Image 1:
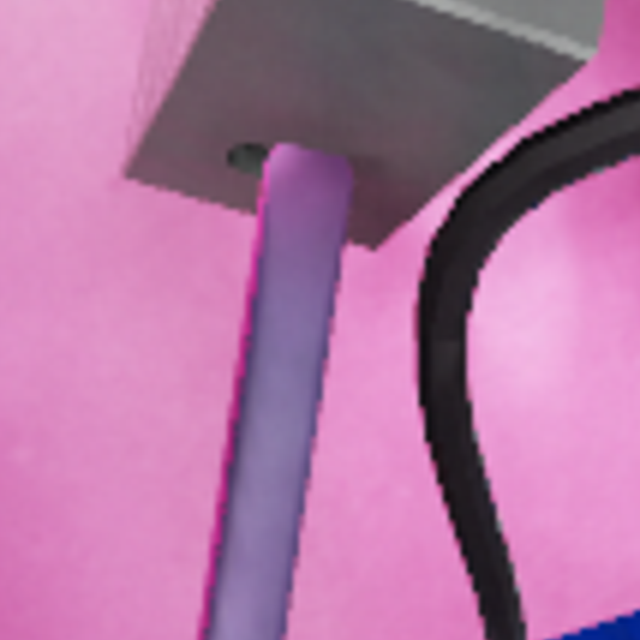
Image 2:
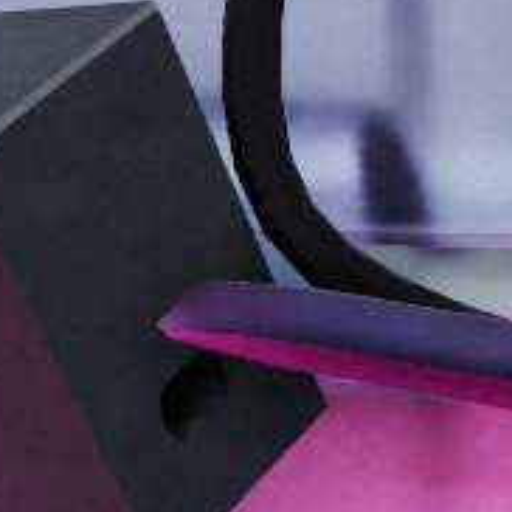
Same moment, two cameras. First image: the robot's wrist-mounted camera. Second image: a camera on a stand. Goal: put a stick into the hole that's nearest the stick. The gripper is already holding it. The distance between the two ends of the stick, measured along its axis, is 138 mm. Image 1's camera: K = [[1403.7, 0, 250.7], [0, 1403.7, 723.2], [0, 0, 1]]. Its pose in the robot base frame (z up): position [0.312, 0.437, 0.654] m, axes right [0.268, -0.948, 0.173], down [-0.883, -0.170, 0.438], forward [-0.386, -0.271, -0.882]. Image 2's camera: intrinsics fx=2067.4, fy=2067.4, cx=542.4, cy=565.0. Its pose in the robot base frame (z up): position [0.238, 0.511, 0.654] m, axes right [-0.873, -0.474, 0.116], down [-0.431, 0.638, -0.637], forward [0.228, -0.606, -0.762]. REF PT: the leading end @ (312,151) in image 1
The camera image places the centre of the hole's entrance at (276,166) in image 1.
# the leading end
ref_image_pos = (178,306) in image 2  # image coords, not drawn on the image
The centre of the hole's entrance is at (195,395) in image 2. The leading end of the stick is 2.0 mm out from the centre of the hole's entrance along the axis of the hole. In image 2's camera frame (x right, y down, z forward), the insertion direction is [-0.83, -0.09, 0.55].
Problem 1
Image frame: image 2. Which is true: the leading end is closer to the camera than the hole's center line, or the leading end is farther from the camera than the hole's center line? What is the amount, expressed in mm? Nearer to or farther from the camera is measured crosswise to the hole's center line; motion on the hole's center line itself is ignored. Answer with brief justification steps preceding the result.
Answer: Image 2: leading end at (178,306), hole at (195,395)
Image 1: leading end at (312,151), hole at (276,166)
Let g be the gap along the axis, d the offset away from image 2's camera, and s the offset downward in image 2
s ≈ -7.2 mm
In image 2 it looks -1.7 mm out along the axis: 0.73 g + 0.69 d + 0.02 s = -1.7
In image 1 it looks 2.6 mm across the axis (right is positive): 0.64 d - 0.77 s = 2.6
Solving: g = 2.2 mm, d = -4.6 mm
So: 4.6 mm closer
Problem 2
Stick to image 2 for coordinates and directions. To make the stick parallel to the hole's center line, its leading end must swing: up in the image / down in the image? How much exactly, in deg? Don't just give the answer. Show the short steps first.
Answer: Leading end at (178,306)
20 mm back along its center line: (394,344)
If it were straight, that would be at (372,313)
The difference has a component of 29.6 px down in the image
At about 13.18 px/mm, that's 29.6 / 13.18 = 2.2 mm
Its rear end leans asin(2.2 / 20) = 6° that way, so its leading end points up in the image
So: 6 degrees down
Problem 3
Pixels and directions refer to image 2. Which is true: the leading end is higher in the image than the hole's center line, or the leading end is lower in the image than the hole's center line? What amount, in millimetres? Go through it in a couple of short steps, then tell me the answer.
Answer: Leading end at (178,306), hole at (195,395)
Gap along the axis ≈ 2.0 mm
Pushed straight in, it lands at (160,306)
Its miss has a component of 87.5 px up in the image
Scale that way ≈ 12.19 px/mm
Offset = 87.5 / 12.19 = 7.2 mm
So: 7.2 mm higher
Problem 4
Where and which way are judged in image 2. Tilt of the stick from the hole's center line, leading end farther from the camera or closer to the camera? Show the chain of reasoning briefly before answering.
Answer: If it were straight, the stick would be seen about 46° from end-on
It's seen about 56° from end-on
Its rear end leans 56 - 46 = 10° farther from the camera, so its leading end points closer to the camera
So: closer
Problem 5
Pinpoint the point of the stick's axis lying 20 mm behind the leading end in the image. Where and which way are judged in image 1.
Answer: (275,407)
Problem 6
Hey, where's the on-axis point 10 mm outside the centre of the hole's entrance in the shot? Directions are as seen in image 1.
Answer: (257,280)
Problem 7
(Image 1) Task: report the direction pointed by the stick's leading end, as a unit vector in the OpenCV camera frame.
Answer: [0.15, -0.98, -0.14]
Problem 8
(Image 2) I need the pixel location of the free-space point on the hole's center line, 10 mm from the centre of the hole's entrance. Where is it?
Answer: (286,401)
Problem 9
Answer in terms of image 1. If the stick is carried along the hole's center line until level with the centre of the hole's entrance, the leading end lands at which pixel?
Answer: (316,127)
